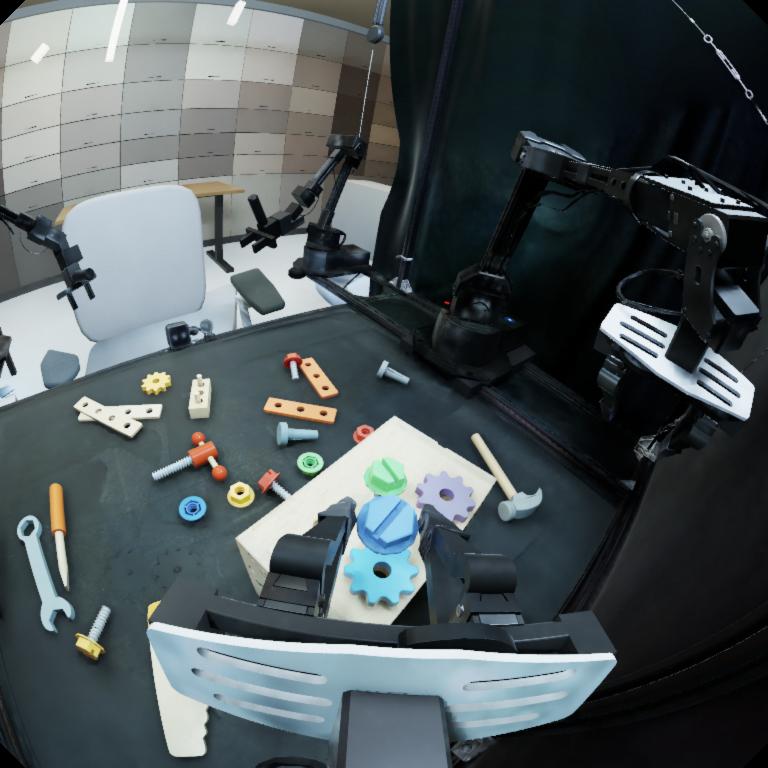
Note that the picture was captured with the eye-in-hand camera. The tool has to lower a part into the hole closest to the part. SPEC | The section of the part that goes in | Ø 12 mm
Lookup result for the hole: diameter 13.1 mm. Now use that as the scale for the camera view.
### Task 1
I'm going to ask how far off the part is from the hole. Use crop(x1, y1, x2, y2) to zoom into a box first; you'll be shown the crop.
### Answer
crop(320, 470, 440, 590)
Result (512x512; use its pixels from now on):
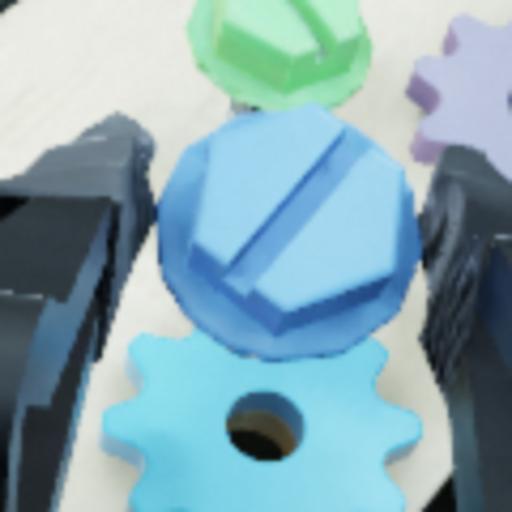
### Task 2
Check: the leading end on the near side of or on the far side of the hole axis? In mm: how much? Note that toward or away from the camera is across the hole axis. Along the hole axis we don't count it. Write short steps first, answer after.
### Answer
Leading end at (250, 326), hole at (265, 425)
Gap along the axis ≈ 28.7 mm
Pushed straight in, it lands at (225, 400)
Its miss has a component of 9.9 px to the far side
Scale that way ≈ 5.23 px/mm
Offset = 9.9 / 5.23 = 1.9 mm
So: 1.9 mm to the far side
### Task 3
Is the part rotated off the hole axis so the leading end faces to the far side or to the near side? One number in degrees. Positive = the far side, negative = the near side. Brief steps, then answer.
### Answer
Leading end at (250, 326)
50 mm back along its center line: (295, 229)
If it were straight, that would be at (309, 150)
The difference has a component of 73.0 px to the near side
At about 6.5 px/mm, that's 73.0 / 6.5 = 11.2 mm
Its upper end leans asin(11.2 / 50) = 13° that way, so its leading end points to the far side
So: 13
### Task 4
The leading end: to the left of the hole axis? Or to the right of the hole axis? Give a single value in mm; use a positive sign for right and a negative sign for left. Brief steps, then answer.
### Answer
Leading end at (250, 326), hole at (265, 425)
Gap along the axis ≈ 28.7 mm
Pushed straight in, it lands at (225, 400)
Its miss has a component of 46.9 px left
Scale that way ≈ 5.99 px/mm
Offset = 46.9 / 5.99 = 7.8 mm
So: -7.8
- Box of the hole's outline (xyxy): [226, 391, 305, 461]
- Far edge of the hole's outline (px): (277, 393)
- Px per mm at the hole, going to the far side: 5.2
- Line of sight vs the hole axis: 25 degrees
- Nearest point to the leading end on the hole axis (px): (295, 353)
